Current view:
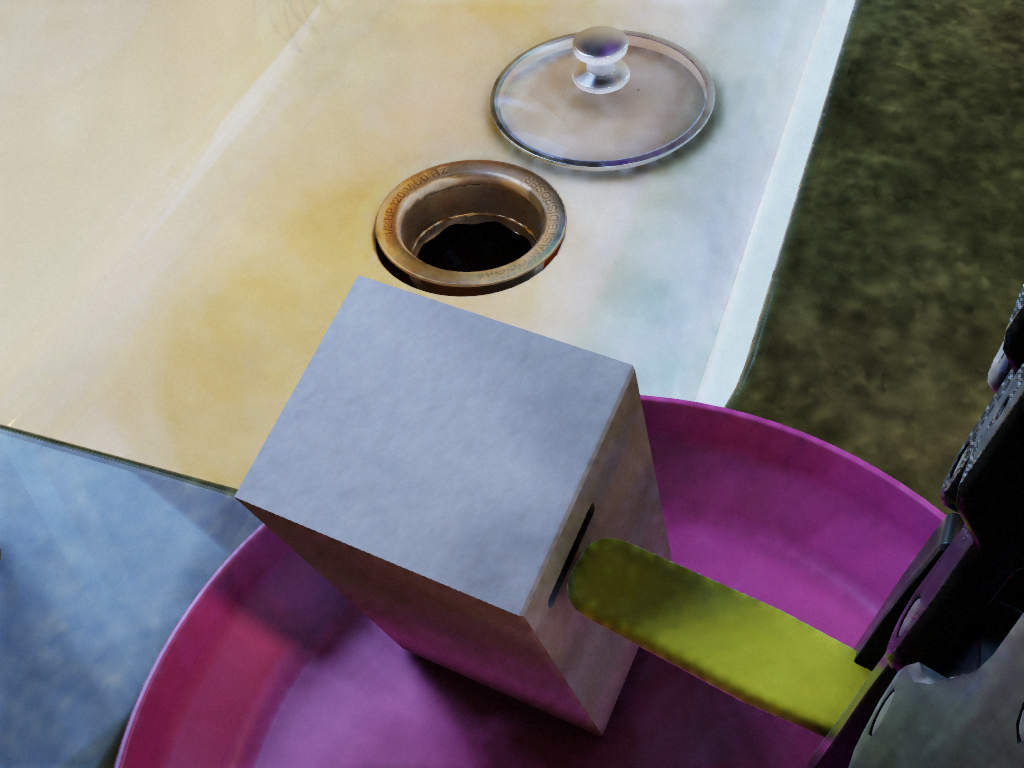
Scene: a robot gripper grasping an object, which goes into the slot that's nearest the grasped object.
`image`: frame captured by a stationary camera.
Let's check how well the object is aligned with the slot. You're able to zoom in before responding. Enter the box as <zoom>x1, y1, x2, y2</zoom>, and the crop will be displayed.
<zoom>450, 308, 910, 768</zoom>
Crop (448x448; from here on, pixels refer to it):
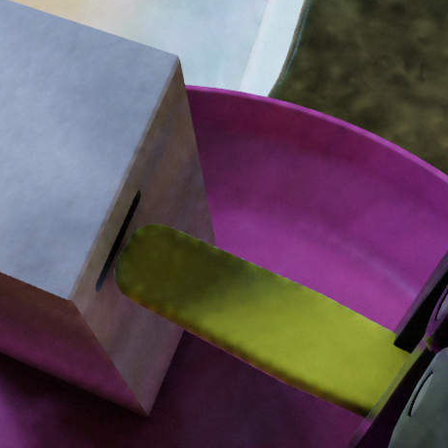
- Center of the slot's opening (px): (118, 240)
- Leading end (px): (123, 248)
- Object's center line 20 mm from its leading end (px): (245, 309)
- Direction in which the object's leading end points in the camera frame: [-0.88, -0.40, 0.26]

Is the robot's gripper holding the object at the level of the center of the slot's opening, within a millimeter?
Yes
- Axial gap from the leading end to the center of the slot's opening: 0.8 mm
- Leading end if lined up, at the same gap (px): (123, 242)

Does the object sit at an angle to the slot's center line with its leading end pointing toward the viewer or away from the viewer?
Toward

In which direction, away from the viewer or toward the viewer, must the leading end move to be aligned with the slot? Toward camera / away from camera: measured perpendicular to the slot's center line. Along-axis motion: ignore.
Toward

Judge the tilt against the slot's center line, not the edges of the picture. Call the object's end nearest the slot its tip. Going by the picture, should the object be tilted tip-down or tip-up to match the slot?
tip-down

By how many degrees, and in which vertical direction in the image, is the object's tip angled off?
5° up

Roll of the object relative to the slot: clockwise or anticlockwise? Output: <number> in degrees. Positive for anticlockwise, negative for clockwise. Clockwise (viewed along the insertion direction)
-24

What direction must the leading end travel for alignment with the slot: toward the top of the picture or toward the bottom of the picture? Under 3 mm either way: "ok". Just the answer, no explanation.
ok

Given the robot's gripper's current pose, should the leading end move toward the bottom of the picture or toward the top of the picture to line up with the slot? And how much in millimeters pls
0.9 mm up
